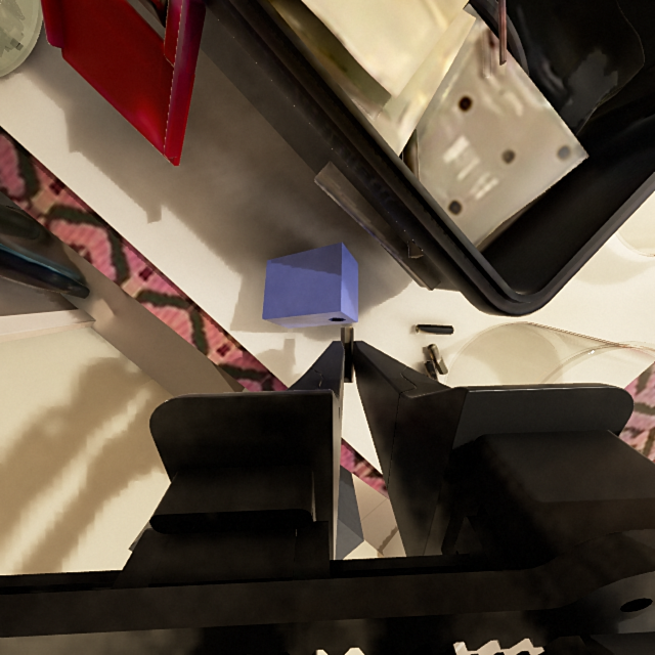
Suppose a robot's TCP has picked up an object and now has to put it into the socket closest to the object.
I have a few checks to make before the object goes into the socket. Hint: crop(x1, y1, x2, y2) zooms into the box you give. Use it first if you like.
crop(280, 280, 390, 390)
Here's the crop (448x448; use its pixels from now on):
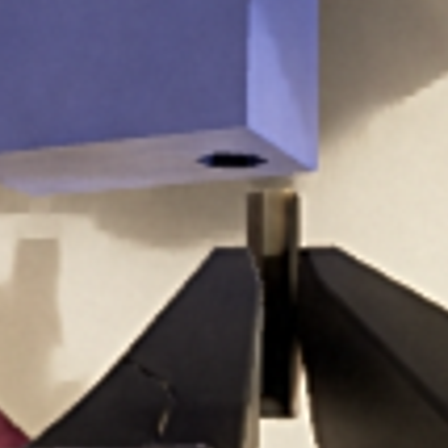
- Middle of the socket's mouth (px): [231, 160]
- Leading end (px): [273, 191]
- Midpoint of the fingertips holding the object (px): [265, 291]
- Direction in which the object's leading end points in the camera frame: [0.02, -0.98, 0.18]
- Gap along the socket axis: 2.6 mm
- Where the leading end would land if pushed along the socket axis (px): [273, 169]
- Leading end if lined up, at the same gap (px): [231, 183]
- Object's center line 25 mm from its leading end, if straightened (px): [271, 409]
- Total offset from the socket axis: 6.4 mm
